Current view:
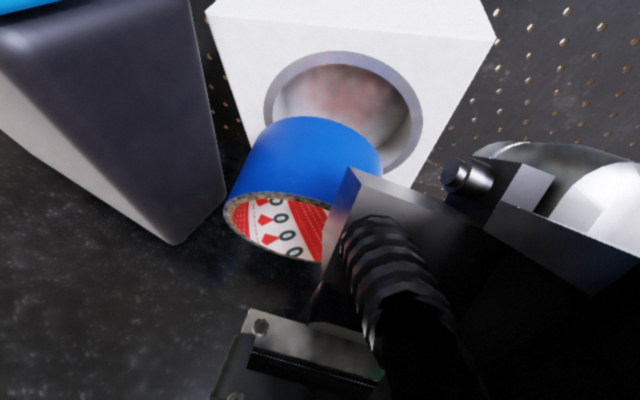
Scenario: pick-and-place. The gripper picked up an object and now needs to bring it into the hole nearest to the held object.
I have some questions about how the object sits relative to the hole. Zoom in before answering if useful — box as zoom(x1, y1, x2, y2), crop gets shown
zoom(200, 0, 500, 300)
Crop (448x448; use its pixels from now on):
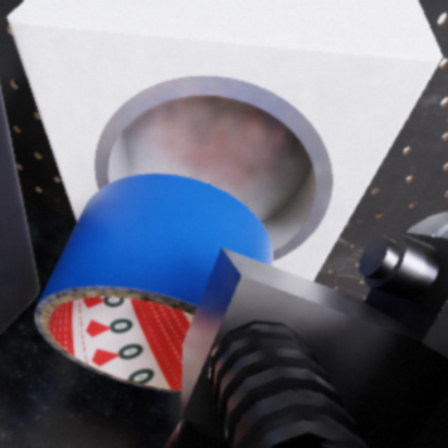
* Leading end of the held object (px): [174, 254]
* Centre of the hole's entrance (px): [207, 199]
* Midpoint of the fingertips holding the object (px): [242, 333]
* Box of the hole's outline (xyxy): [108, 95, 316, 263]
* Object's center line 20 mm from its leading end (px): [164, 291]
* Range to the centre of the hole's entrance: 15.2 cm
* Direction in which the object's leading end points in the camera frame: [0.19, -0.83, 0.53]
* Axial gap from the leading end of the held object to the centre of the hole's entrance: 17.3 mm
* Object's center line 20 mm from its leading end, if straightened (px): [164, 291]
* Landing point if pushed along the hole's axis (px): [181, 225]
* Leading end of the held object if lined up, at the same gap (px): [200, 229]
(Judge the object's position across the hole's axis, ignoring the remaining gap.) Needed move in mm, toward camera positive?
18.6 mm
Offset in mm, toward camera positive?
-18.6 mm
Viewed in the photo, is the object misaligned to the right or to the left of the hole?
Left
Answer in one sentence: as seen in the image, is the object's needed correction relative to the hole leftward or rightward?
Its needed correction is rightward.
